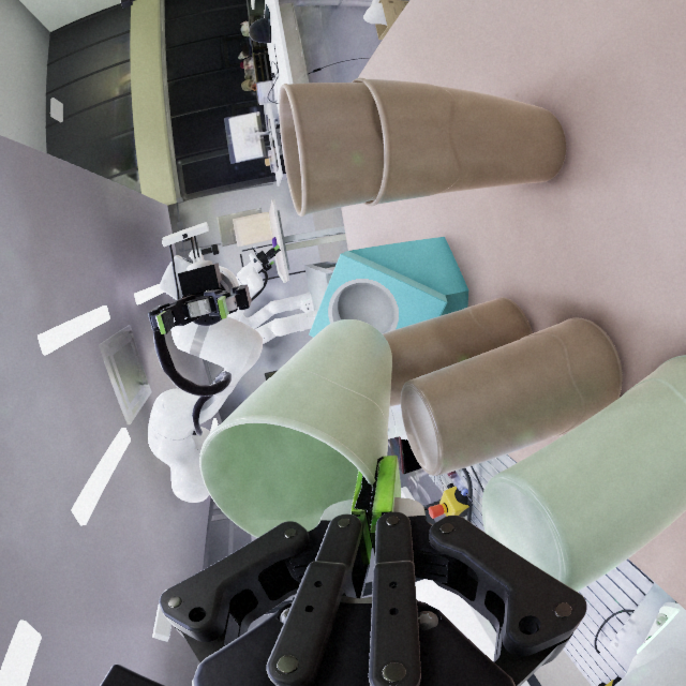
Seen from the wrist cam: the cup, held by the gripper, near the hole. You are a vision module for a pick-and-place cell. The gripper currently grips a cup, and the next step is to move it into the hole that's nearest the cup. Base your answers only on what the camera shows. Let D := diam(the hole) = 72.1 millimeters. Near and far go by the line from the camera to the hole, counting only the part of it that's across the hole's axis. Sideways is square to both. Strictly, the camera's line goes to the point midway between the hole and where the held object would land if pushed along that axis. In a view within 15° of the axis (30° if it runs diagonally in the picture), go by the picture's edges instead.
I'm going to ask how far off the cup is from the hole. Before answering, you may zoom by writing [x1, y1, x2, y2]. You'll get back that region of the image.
[220, 200, 570, 550]
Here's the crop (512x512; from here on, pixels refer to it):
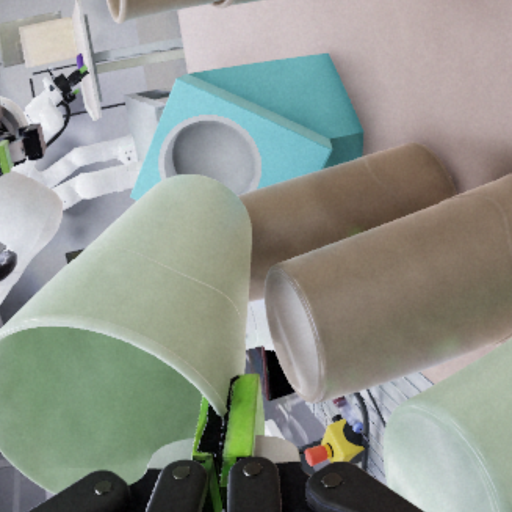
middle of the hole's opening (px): (209,166)
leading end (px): (193,229)
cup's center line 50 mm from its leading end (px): (173,271)
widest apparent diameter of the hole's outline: 93 px
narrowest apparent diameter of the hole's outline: 88 px
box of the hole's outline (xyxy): [164, 120, 255, 210]
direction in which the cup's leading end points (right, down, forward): [0.21, -0.37, 0.90]
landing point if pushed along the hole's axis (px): (221,174)
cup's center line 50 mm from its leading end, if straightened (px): (173,267)
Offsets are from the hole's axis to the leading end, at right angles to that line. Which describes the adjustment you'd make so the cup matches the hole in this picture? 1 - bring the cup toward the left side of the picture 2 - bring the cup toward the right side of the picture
1
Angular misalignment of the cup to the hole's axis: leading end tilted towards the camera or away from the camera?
towards
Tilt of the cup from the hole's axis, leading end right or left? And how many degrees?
left, 1 deg
